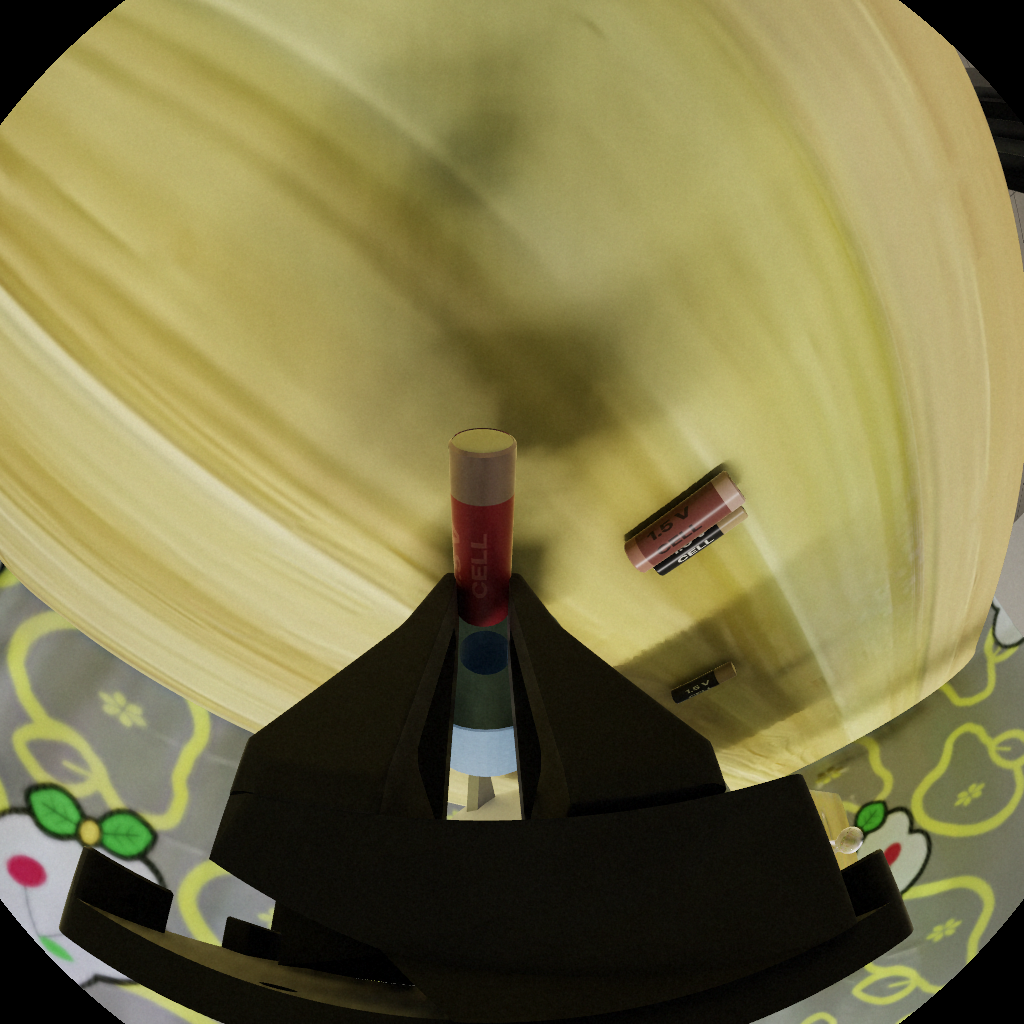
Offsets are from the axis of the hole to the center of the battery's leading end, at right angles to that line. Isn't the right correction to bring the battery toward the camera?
No
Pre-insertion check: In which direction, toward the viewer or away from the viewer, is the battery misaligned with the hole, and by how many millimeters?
Toward the viewer, 2.1 mm
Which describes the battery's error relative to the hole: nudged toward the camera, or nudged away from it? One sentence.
It's nudged toward the camera.
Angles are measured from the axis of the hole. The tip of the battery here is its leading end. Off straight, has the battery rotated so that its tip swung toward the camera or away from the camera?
Toward the camera
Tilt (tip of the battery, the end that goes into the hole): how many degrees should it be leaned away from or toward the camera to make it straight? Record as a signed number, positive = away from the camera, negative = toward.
6°
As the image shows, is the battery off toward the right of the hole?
No
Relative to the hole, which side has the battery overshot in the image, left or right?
Left
